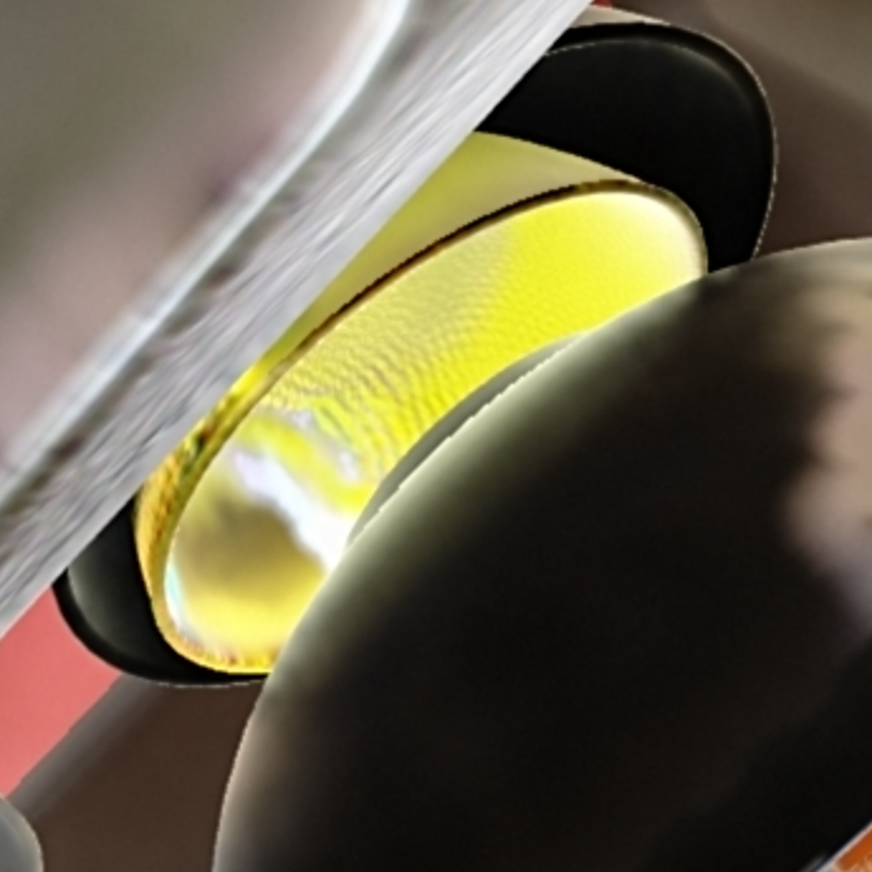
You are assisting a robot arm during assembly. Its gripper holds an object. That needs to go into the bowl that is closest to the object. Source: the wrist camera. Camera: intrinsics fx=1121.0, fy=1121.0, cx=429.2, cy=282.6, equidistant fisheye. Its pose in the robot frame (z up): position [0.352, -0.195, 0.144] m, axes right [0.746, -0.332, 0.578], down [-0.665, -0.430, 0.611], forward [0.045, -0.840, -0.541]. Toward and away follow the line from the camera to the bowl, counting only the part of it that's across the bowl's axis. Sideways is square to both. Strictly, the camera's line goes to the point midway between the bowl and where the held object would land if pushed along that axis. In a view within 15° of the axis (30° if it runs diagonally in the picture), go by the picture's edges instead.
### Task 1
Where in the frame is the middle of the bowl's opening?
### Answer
[453, 458]
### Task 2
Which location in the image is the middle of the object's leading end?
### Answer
[502, 485]
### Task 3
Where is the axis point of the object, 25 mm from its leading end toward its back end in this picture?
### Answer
[607, 598]
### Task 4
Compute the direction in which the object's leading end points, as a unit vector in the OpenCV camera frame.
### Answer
[-0.60, -0.60, 0.54]
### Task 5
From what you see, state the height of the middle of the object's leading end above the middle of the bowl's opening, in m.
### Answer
0.0127
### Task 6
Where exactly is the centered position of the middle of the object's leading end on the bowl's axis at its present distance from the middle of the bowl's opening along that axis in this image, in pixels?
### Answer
[499, 511]
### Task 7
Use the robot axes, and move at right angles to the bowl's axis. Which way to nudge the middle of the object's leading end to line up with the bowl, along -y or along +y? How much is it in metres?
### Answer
0.0073 m -y
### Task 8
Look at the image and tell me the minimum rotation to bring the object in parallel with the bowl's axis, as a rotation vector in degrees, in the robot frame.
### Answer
[0, -1, 0]
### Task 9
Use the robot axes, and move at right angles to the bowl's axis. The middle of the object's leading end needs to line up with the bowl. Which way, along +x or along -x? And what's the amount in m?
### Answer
0.0034 m -x
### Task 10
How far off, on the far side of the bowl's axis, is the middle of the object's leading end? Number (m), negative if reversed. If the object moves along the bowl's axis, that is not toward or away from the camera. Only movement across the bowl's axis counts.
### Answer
-0.0074
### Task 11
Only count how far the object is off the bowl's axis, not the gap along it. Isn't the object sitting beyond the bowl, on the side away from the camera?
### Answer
No
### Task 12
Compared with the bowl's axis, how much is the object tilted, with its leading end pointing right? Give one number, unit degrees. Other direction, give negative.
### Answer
-1
